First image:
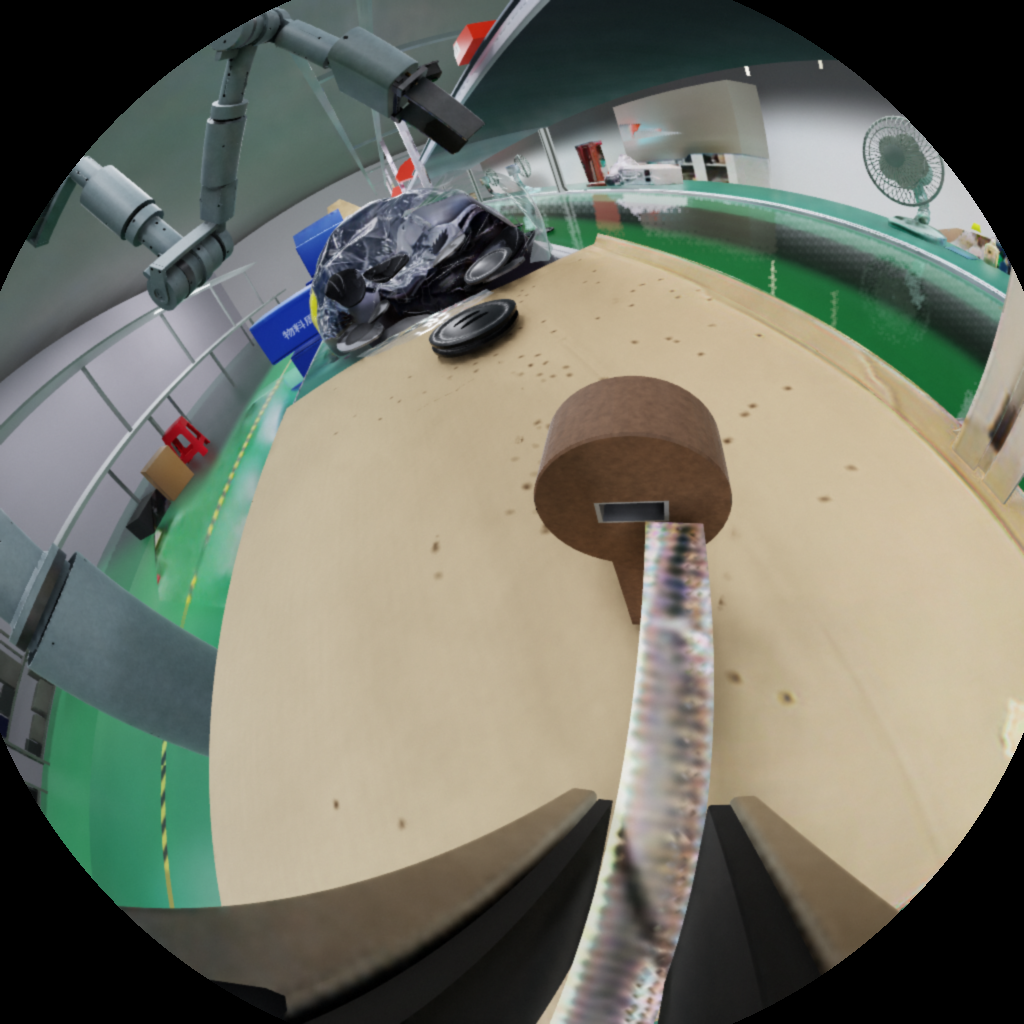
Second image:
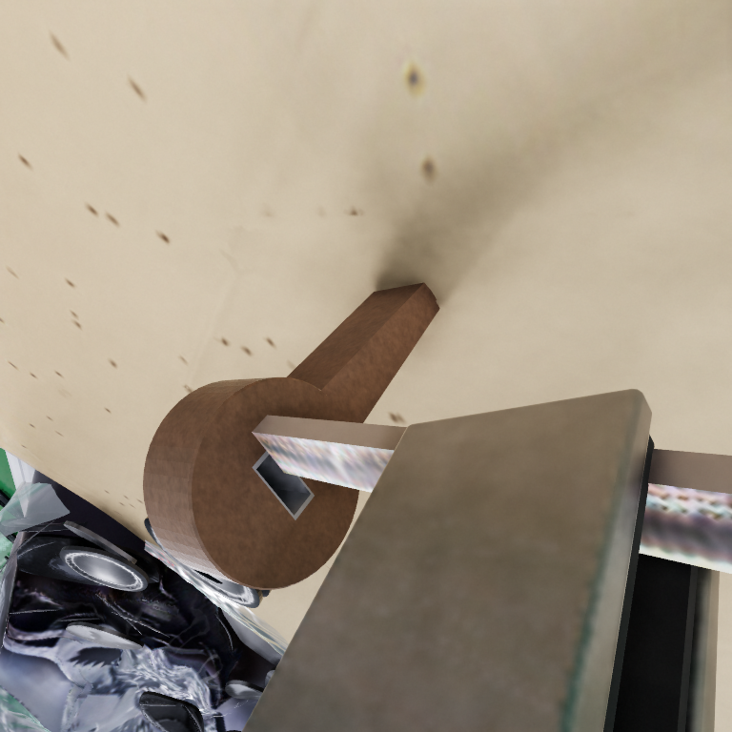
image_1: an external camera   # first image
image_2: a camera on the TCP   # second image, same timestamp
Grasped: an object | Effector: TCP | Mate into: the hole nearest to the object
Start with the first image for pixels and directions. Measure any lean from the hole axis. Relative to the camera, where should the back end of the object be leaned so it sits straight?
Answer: Away from the camera

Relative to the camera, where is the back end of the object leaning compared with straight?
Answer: Toward the camera

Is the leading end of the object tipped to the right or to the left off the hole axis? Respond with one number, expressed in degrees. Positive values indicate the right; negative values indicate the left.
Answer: -0.2

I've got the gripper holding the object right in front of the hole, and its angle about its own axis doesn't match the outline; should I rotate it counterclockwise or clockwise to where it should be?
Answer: Rotate it 2.4° clockwise.

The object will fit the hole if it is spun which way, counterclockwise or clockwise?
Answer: clockwise
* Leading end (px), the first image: [674, 527]
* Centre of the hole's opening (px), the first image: [632, 512]
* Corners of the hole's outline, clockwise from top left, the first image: [598, 504], [664, 502], [664, 520], [602, 521]
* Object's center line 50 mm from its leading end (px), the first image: [660, 787]
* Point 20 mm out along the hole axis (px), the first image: [626, 599]
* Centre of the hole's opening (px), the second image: [284, 482]
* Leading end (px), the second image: [273, 444]
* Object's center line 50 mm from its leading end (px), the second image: [461, 476]
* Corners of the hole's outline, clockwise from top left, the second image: [274, 447], [310, 493], [294, 515], [256, 469]
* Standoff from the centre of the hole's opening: 3 mm
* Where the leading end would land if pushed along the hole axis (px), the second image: [266, 443]
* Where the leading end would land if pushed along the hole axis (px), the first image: [674, 517]

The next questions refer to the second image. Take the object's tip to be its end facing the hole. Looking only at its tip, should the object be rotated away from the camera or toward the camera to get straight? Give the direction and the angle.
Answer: Toward the camera, 3.3°

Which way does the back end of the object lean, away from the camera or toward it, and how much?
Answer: Toward the camera, 3.3 degrees.
